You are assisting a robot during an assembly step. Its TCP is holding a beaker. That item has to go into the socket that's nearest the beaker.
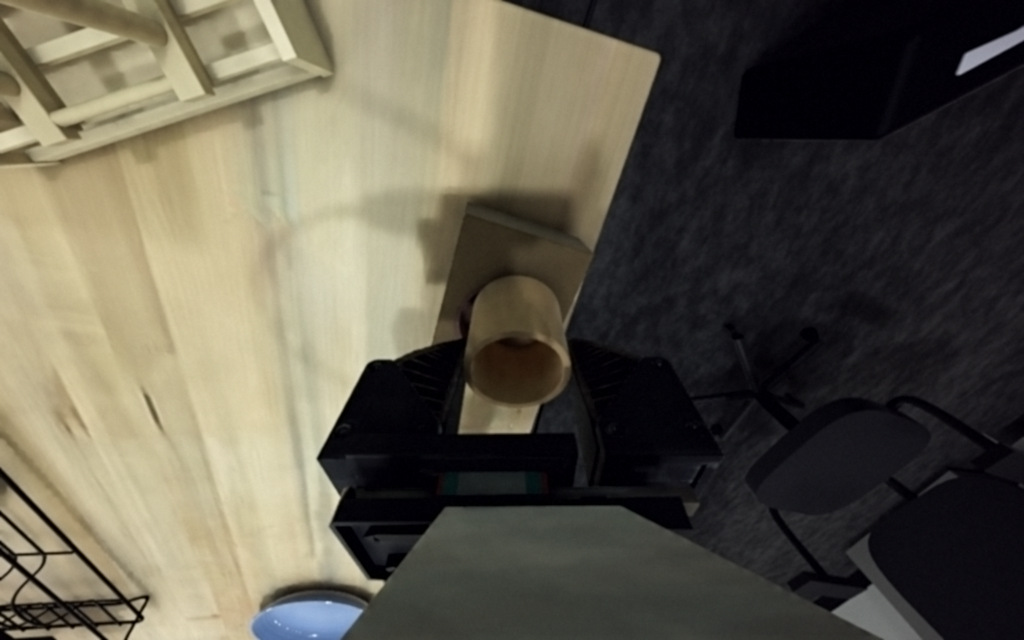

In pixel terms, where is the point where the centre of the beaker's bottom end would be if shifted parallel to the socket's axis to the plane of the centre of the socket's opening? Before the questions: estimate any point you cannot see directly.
(515, 309)

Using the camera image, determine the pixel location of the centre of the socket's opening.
(501, 325)

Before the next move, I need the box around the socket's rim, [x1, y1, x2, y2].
[459, 286, 542, 359]

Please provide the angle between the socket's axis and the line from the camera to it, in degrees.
30°

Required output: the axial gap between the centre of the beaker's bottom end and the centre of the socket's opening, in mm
4.9 mm

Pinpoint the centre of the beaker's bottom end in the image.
(516, 313)

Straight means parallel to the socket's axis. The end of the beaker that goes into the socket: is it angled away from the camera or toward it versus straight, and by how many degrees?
Toward the camera, 6°

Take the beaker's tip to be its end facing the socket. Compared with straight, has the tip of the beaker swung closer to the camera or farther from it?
closer

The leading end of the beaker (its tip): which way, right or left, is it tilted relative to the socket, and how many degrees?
Right, 6°

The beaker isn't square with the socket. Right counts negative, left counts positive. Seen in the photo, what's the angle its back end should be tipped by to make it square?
-6°

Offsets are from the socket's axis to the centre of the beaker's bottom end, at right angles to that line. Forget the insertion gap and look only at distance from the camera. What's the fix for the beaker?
Move it away from the camera.

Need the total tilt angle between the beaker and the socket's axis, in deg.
8°

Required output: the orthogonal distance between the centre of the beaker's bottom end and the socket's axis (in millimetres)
15.4 mm
